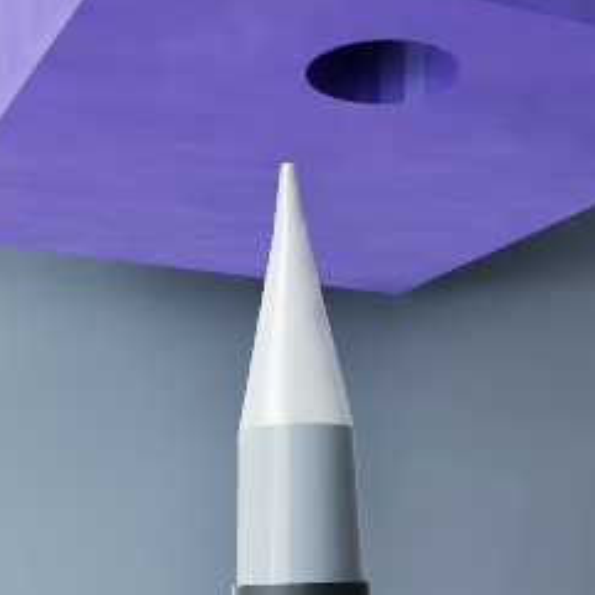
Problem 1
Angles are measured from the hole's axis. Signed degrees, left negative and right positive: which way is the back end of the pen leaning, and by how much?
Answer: +2°

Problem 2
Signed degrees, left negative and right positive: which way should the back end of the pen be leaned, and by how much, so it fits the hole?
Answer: -2°

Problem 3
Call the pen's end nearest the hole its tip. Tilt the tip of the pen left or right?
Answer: Right

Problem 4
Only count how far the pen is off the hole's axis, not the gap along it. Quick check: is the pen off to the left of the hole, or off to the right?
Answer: It's off to the left.
